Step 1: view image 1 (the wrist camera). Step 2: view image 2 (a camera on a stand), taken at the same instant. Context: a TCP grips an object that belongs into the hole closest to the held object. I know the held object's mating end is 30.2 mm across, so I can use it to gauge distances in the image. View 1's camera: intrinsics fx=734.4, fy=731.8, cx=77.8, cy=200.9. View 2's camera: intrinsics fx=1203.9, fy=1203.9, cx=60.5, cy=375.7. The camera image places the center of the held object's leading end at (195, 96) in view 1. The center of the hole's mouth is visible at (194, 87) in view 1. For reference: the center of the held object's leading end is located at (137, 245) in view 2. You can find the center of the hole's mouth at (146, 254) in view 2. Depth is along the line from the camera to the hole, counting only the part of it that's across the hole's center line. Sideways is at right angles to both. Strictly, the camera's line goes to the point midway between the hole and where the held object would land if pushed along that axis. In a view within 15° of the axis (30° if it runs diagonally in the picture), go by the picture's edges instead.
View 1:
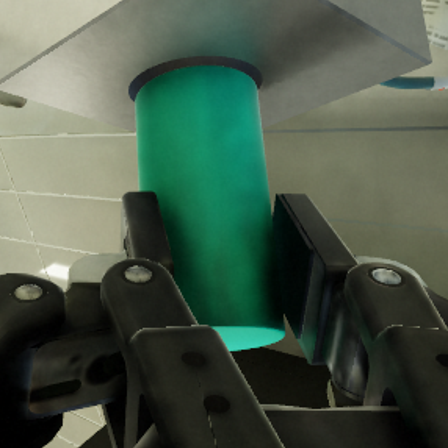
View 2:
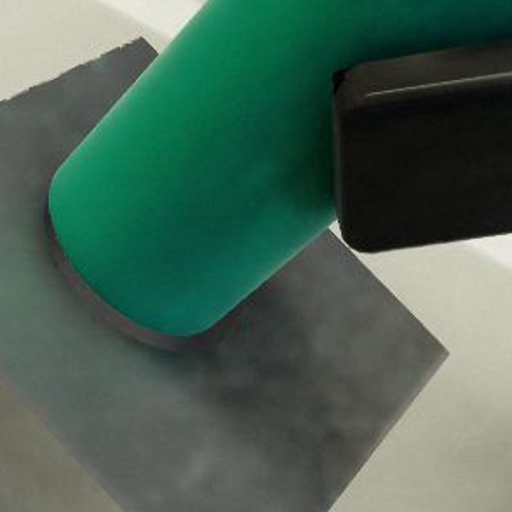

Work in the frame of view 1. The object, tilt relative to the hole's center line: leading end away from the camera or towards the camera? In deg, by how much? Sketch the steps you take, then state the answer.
If it were straight, the object would be seen about 65° from end-on
It's seen about 61° from end-on
Its back end leans 65 - 61 = 4° towards the camera, so its leading end points away from the camera
Answer: Away, 4°

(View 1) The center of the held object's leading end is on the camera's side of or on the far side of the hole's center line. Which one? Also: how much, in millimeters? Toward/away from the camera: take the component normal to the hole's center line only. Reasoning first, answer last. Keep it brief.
View 1: leading end at (195, 96), hole at (194, 87)
View 2: leading end at (137, 245), hole at (146, 254)
Let g be the gap along the axis, d the offset away from view 1's camera, and s the offset to the right in view 1
s ≈ 0.0 mm
In view 1 it looks 2.1 mm out along the axis: 0.9 g + 0.43 d = 2.1
In view 2 it looks 0.1 mm out along the axis: 0.79 g - 0.41 d - 0.45 s = 0.1
Solving: g = 1.3 mm, d = 2.2 mm
Answer: Far side, 2.2 mm
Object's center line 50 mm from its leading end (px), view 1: (212, 291)
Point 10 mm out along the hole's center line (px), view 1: (197, 124)
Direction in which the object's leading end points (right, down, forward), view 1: [-0.02, -0.93, 0.37]
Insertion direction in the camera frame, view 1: [-0.02, -0.96, 0.29]
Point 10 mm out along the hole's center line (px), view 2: (186, 209)
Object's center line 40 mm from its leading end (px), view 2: (341, 44)
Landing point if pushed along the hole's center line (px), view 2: (132, 250)
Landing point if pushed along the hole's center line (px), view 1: (194, 91)

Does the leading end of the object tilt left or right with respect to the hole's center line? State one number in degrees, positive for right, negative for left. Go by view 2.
-4

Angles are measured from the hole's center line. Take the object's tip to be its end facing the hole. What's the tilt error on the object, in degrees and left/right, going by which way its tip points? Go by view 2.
4° left
